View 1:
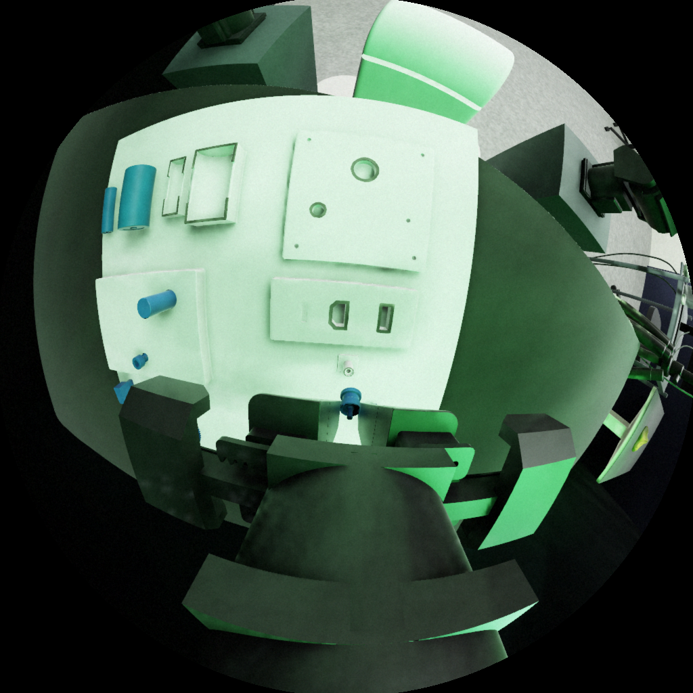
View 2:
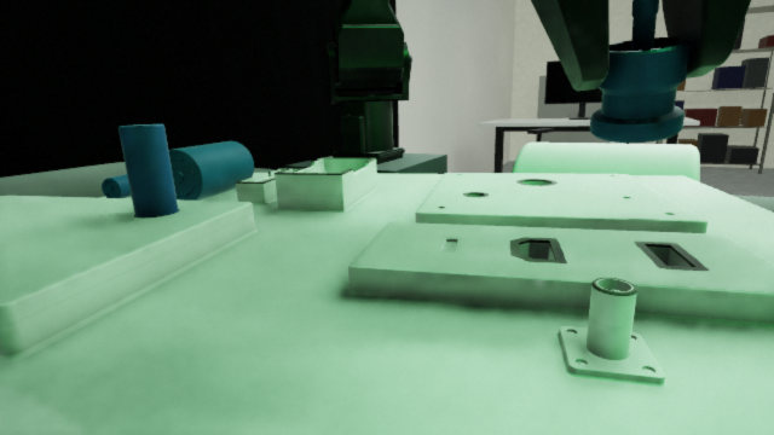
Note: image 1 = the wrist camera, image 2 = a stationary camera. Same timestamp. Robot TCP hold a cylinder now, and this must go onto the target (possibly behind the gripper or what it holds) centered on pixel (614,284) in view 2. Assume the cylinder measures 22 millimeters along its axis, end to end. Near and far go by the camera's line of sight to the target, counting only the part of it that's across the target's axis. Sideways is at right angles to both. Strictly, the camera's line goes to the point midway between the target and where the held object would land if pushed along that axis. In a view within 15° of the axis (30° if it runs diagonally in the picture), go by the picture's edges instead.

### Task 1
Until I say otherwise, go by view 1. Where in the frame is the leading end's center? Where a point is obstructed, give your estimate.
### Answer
(350, 394)

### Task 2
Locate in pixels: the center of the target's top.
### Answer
(348, 372)

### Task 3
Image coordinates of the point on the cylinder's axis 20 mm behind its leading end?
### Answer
(349, 416)

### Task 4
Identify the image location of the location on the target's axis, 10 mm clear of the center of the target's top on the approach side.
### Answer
(349, 377)

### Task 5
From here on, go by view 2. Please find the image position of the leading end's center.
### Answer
(633, 130)

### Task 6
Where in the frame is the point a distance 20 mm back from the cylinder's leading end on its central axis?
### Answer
(645, 11)

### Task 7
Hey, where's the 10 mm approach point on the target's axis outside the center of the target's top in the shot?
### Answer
(619, 238)

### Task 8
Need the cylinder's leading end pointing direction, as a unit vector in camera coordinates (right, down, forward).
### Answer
[0.16, 0.88, 0.45]

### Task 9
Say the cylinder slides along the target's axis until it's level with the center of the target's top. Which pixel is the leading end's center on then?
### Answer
(615, 288)

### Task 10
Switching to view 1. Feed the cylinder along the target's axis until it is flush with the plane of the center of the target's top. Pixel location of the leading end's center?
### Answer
(348, 374)

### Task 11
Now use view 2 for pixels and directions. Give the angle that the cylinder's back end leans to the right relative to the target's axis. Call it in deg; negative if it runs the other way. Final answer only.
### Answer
-1

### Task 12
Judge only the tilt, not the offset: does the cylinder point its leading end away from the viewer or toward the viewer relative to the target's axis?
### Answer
away

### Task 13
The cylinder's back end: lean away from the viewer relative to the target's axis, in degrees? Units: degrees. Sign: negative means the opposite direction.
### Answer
-14

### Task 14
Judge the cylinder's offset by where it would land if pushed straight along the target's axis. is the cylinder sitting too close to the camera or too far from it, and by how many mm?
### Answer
too close to the camera, 2 mm

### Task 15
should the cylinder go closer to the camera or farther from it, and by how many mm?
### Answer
farther from the camera, 2 mm
